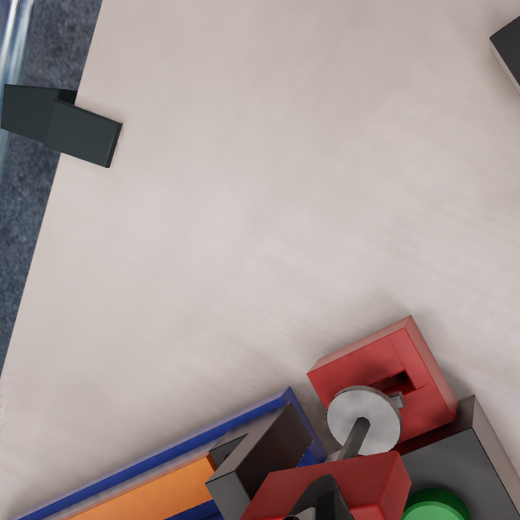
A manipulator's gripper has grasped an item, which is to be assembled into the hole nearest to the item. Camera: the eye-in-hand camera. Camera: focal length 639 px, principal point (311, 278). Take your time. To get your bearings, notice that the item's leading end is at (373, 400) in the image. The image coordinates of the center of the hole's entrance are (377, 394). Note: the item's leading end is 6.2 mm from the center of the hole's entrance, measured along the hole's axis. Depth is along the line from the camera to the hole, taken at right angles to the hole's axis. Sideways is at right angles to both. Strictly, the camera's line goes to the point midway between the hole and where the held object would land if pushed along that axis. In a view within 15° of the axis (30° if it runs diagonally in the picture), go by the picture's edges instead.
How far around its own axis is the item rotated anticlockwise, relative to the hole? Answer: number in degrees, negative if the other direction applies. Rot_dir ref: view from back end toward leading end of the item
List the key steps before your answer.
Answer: Across its leading end, its midline runs from (344, 406) to (404, 394)
Matched to the hole, that would run from (346, 410) to (402, 389)
So it's rolled about 8° clockwise
Answer: -8
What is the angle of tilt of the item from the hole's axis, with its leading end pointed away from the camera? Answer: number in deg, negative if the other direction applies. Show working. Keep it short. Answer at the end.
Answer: If it were straight, the item would be seen about 24° from end-on
It's seen about 34° from end-on
Its back end leans 34 - 24 = 10° further from the camera, so its leading end points nearer to the camera
Answer: -10
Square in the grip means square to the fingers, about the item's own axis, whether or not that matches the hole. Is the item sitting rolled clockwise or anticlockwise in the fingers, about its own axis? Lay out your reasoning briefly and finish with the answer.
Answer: Across its leading end, its midline runs from (344, 406) to (404, 394)
Square in the fingers, that would run from (346, 410) to (402, 390)
So it's rolled about 7° clockwise
Answer: Clockwise
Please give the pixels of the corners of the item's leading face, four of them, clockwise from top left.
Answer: (342, 401), (401, 388), (406, 399), (347, 412)
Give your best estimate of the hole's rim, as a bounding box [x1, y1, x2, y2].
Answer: [340, 370, 414, 417]
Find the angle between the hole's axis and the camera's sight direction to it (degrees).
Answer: 23 degrees
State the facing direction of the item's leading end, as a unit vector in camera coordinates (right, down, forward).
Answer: [0.33, -0.35, 0.88]
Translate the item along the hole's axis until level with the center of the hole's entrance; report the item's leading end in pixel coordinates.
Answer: (376, 394)
